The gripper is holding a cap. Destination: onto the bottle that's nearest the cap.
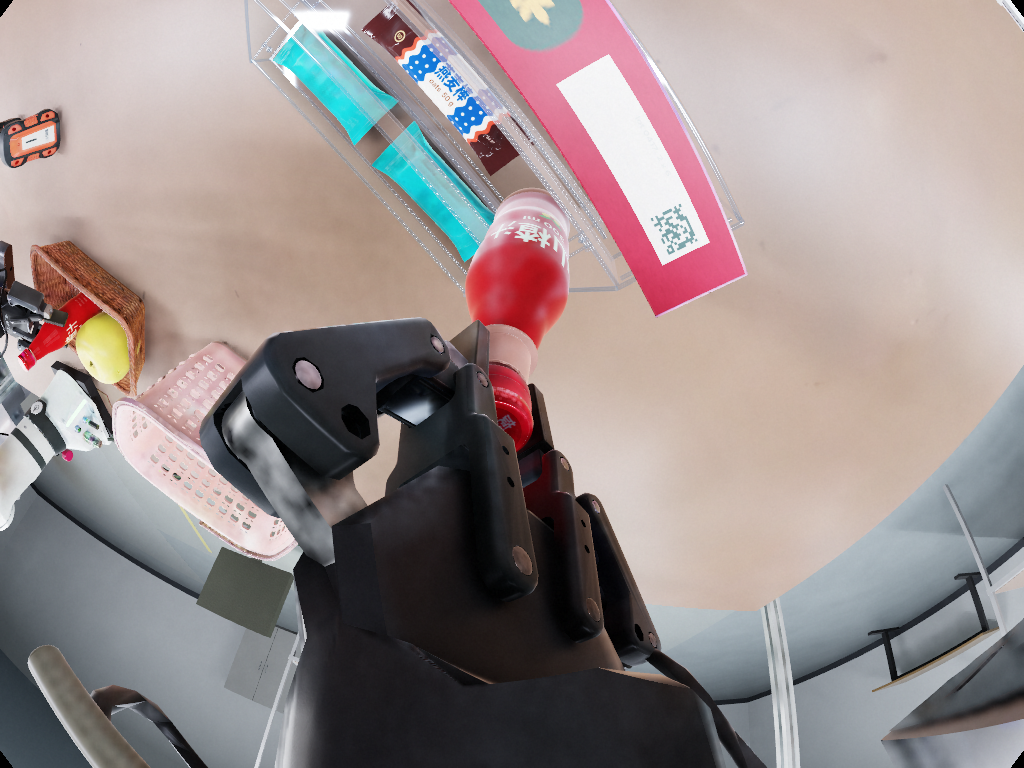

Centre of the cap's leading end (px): (490, 397)
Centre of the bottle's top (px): (494, 385)
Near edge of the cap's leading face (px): (497, 364)
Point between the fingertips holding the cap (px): (489, 374)
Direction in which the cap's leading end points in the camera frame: [-0.03, -0.55, 0.84]
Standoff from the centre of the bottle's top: 4 mm
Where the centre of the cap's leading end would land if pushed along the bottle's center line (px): (492, 390)
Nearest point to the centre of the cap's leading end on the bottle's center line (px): (492, 392)
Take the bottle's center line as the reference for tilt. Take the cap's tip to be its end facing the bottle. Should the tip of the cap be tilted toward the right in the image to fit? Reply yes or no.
yes
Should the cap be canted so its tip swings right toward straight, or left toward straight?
Right
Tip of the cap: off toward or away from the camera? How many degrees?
Away, 9°
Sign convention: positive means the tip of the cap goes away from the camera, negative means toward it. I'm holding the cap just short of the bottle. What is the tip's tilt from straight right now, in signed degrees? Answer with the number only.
9
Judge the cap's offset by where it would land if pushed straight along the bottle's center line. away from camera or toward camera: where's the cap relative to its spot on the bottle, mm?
away from camera, 3 mm
